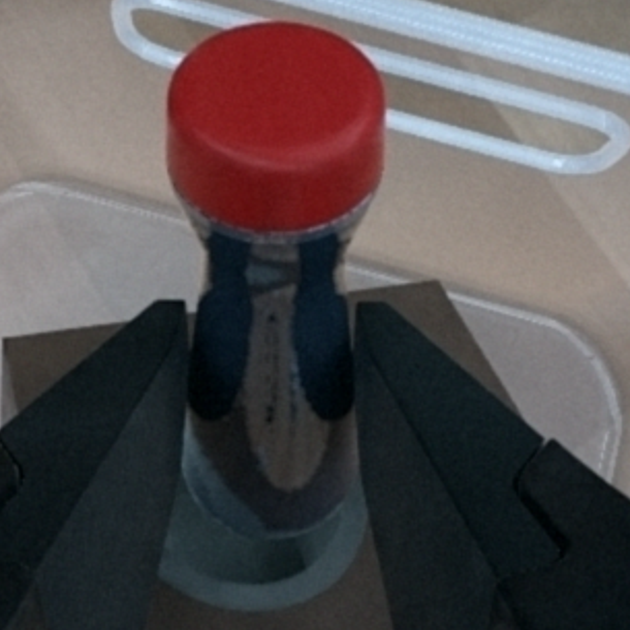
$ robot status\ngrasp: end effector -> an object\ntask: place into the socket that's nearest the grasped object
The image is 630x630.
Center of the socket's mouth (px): [241, 487]
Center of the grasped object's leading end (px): [269, 457]
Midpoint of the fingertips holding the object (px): [270, 315]
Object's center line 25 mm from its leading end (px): [271, 347]
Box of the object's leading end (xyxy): [182, 381, 357, 541]
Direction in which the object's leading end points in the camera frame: [0.01, 0.65, 0.76]
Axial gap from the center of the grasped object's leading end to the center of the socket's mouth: 7.0 mm
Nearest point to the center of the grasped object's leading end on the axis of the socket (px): [251, 457]
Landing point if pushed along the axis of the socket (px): [259, 487]
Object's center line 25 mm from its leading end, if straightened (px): [312, 328]
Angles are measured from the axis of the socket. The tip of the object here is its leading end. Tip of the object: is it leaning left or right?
Right.
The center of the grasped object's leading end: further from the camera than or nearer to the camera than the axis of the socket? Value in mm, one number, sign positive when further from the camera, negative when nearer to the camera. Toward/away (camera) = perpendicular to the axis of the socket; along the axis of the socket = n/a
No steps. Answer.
0.9
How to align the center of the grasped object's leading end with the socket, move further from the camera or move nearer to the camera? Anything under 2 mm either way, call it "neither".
neither
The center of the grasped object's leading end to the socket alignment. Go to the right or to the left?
Left
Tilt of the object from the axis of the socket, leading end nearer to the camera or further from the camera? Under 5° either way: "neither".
Further
